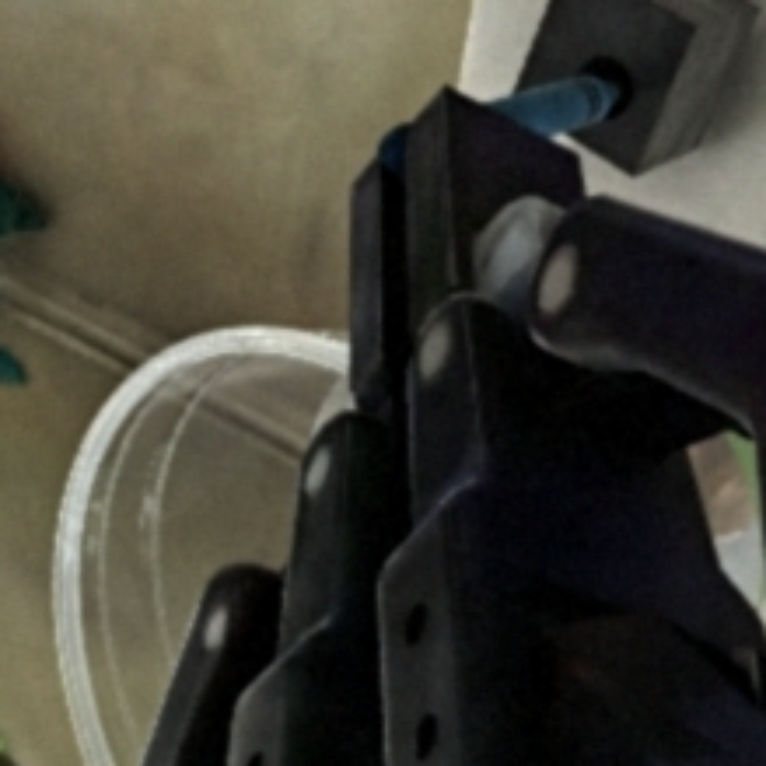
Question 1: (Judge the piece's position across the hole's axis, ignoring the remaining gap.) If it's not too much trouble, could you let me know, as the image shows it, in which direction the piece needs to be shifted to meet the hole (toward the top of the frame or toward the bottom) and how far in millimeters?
Toward the top of the frame, 1.1 mm
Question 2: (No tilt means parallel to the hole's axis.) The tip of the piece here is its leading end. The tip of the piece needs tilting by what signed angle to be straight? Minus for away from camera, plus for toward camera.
+11.3°
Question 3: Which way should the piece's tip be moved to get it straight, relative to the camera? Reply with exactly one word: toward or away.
toward
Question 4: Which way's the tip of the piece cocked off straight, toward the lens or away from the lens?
Away
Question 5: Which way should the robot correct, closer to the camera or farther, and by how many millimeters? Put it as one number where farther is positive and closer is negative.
+1.5 mm
